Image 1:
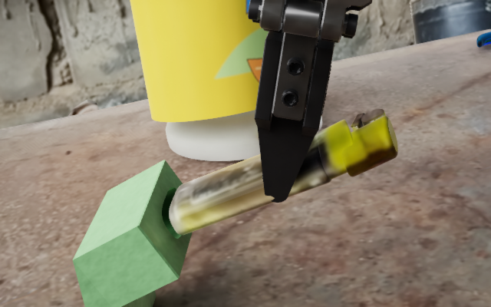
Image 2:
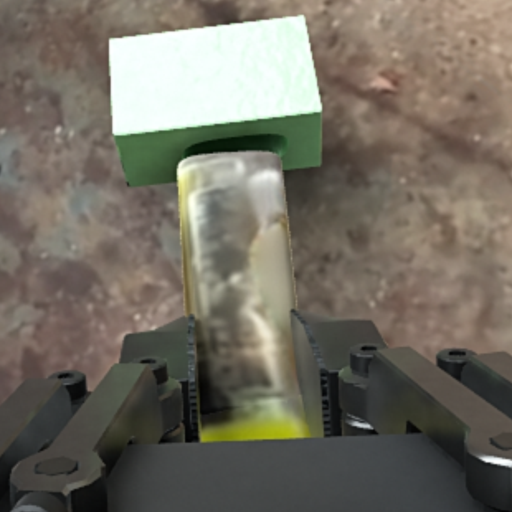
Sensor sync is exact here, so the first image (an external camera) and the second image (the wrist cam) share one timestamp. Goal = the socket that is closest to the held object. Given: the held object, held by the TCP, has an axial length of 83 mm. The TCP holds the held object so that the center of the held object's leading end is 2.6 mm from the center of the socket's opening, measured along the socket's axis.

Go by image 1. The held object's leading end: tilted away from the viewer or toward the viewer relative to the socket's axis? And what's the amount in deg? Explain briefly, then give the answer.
Leading end at [178, 210]
50 mm back along its center line: [303, 162]
If it were straight, that would be at [296, 149]
The difference has a component of 0.7 px away from the viewer
At about 0.77 px/mm, that's 0.7 / 0.77 = 0.9 mm
Its back end leans asin(0.9 / 50) = 1° that way, so its leading end points toward the viewer
Answer: 1° toward
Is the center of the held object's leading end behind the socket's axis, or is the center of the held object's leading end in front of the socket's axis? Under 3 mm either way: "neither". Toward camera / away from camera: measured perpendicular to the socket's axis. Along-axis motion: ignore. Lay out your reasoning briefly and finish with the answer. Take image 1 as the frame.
Image 1: leading end at [178, 210], socket at [175, 212]
Image 2: leading end at [227, 160], socket at [235, 151]
Let g be the gap along the axis, d the offset away from image 1's camera, and s the offset downward in image 1
s ≈ 0.2 mm
In image 1 it looks 1.4 mm out along the axis: 0.91 g + 0.42 d = 1.4
In image 2 it looks -2.0 mm across the axis (right is positive): 0.92 d - 0.39 s = -2.0
Solving: g = 2.5 mm, d = -2.1 mm
Answer: neither
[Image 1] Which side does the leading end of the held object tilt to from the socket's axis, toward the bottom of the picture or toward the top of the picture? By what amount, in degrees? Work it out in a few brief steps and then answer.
Leading end at [178, 210]
50 mm back along its center line: [303, 162]
If it were straight, that would be at [296, 149]
The difference has a component of 14.8 px toward the bottom of the picture
At about 2.91 px/mm, that's 14.8 / 2.91 = 5.1 mm
Its back end leans asin(5.1 / 50) = 6° that way, so its leading end points toward the top of the picture
Answer: 6° up
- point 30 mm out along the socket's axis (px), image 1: [243, 176]
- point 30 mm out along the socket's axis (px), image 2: [249, 266]
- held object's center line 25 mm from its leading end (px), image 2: [237, 261]
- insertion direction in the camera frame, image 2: [-0.06, -0.79, 0.61]
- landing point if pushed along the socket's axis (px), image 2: [226, 151]
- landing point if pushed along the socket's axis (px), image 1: [173, 213]
